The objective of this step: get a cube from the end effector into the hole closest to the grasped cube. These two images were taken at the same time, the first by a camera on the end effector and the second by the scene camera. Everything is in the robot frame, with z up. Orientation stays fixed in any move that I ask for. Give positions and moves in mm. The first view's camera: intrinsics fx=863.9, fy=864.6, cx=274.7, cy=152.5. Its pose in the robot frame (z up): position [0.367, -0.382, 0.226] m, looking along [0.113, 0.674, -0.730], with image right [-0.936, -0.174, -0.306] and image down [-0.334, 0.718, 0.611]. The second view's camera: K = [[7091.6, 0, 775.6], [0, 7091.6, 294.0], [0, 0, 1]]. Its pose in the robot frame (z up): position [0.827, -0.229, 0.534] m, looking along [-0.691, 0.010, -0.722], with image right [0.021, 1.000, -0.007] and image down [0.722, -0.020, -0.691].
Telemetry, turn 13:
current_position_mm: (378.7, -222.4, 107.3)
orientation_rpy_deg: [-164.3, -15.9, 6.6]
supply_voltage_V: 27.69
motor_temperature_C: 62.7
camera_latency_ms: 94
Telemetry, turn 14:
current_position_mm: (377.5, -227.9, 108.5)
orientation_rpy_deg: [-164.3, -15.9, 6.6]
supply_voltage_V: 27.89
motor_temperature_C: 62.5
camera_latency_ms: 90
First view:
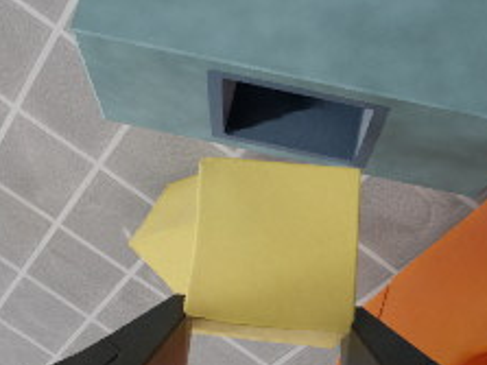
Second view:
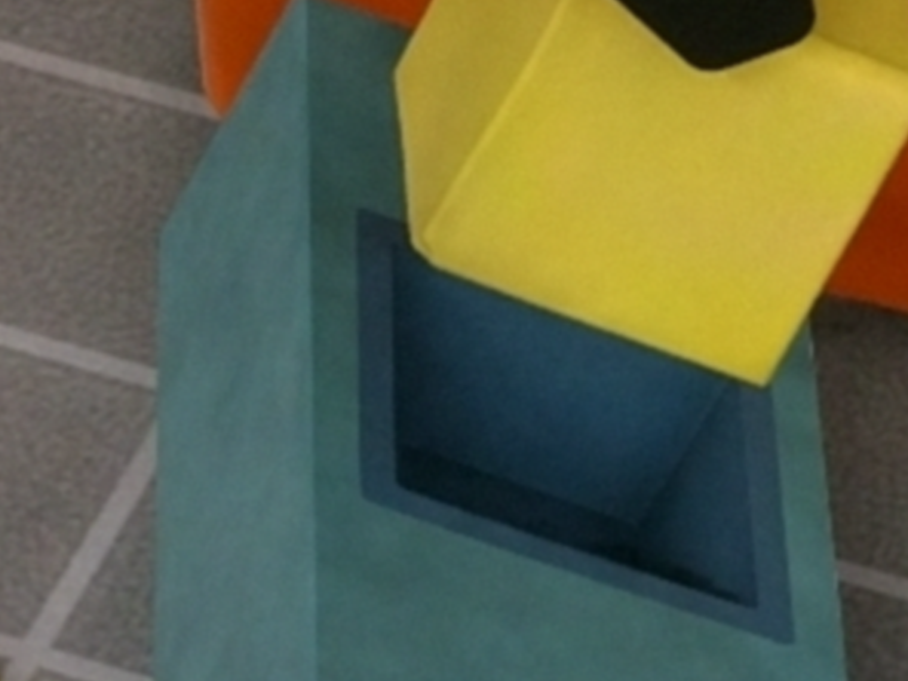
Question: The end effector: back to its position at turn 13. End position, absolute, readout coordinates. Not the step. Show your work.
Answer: Now at (377.5, -227.9, 108.5)
Move by (1.2, 5.5, -1.2)
x: 377.5 + 1.2 = 378.7
y: -227.9 + 5.5 = -222.4
z: 108.5 - 1.2 = 107.3
Answer: (378.7, -222.4, 107.3)
